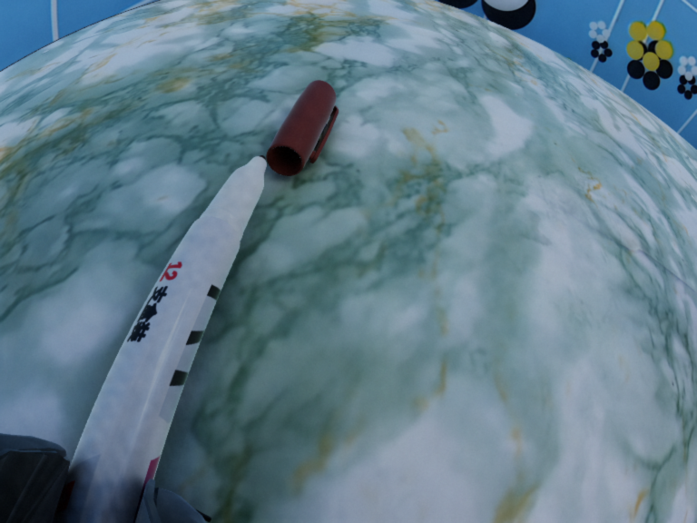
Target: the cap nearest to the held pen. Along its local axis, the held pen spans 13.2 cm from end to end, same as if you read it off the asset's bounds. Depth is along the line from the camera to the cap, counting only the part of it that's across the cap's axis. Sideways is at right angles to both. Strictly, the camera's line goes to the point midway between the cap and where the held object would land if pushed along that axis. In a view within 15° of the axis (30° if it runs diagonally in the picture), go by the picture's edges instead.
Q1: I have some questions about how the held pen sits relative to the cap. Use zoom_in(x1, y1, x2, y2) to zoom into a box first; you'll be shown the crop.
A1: zoom_in(190, 100, 330, 240)
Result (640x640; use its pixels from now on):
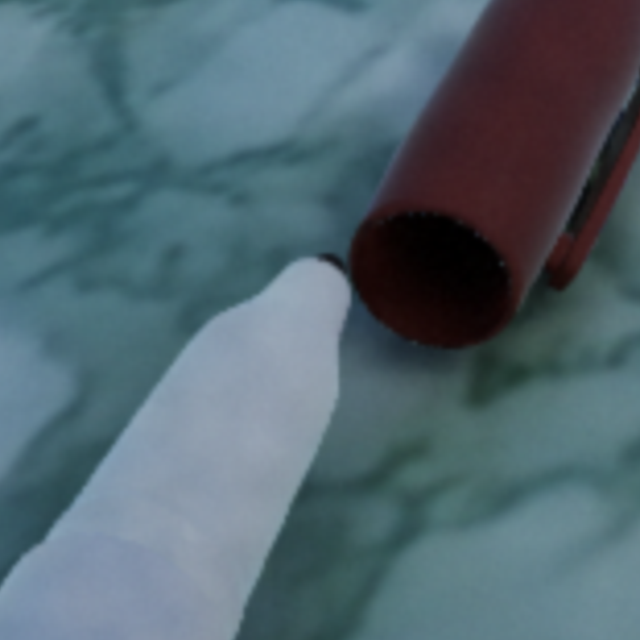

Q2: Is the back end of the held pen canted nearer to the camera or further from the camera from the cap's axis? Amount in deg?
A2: 10° nearer

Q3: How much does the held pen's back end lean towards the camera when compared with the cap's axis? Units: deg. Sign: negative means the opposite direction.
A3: 10

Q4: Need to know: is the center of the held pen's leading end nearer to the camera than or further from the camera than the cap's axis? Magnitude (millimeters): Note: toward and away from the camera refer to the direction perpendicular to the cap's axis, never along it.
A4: 0 mm

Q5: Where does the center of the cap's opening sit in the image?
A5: (431, 280)

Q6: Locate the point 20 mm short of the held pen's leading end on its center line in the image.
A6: (215, 456)

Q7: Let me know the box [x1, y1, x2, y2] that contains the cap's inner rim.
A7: [358, 213, 507, 343]

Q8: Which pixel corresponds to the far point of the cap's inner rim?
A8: (401, 331)

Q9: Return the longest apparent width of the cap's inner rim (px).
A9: 159

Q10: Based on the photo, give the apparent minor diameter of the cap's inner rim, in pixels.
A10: 121

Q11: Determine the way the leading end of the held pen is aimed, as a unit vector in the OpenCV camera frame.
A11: [0.08, -0.68, 0.73]

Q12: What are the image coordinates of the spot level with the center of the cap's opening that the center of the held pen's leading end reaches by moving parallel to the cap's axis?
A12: (352, 231)
